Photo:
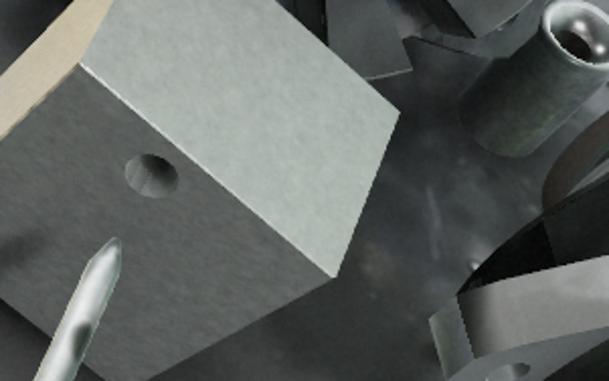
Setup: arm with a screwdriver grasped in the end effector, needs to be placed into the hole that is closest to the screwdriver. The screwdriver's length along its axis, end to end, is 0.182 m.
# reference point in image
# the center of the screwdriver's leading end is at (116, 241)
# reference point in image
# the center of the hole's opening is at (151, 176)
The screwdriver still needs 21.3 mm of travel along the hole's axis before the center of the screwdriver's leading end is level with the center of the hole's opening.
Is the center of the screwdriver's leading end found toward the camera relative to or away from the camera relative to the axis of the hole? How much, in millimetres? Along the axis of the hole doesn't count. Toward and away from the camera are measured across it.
Toward, 2 mm
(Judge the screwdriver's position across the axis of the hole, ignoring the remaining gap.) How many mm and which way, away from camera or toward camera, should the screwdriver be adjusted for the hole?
2 mm away from the camera.
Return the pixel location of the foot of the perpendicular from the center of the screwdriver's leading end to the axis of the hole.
(115, 249)
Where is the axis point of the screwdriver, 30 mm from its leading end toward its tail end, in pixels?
(71, 340)
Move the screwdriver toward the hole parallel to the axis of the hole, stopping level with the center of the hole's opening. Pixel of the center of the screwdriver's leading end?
(152, 168)
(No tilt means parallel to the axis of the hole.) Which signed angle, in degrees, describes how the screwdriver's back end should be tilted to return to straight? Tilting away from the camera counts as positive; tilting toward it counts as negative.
+9.0°
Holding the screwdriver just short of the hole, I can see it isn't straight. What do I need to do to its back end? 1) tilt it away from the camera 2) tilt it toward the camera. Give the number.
1
